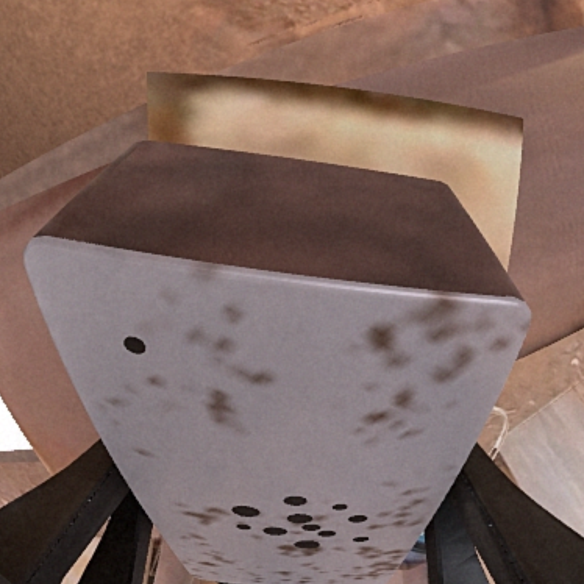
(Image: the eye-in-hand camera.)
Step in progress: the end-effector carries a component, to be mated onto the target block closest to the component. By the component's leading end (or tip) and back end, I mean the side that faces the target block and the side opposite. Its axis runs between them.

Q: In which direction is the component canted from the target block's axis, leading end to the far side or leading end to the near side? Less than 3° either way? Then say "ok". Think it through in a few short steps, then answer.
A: If it were straight, the component would be seen about 37° from end-on
It's seen about 50° from end-on
Its back end leans 50 - 37 = 13° to the far side, so its leading end points to the near side
Answer: Near side
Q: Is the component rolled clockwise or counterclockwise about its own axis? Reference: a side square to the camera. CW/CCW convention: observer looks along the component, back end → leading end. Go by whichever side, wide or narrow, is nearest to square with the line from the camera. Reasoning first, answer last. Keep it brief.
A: Across its leading end, its midline runs from [172, 383] to [409, 390]
Square to the camera, that would run from [171, 380] to [409, 393]
So it's rolled about 2° counterclockwise
Answer: Counterclockwise
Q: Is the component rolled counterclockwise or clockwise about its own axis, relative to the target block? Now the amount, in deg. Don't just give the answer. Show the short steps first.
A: Across its leading end, its midline runs from [172, 383] to [409, 390]
Matched to the target block, that would run from [172, 384] to [410, 389]
So it's rolled about 1° clockwise
Answer: 1° clockwise
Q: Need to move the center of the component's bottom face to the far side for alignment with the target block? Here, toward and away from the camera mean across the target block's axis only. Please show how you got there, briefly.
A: Leading end at [290, 391], target block at [333, 336]
Gap along the axis ≈ 16.6 mm
Pushed straight on, it lands at [292, 357]
Its miss has a component of 19.9 px to the far side
Scale that way ≈ 2.99 px/mm
Offset = 19.9 / 2.99 = 6.7 mm
Answer: No
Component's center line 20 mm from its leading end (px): [287, 457]
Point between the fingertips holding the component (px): [291, 420]
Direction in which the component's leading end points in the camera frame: [0.02, -0.46, 0.89]
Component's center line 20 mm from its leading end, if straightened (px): [286, 444]
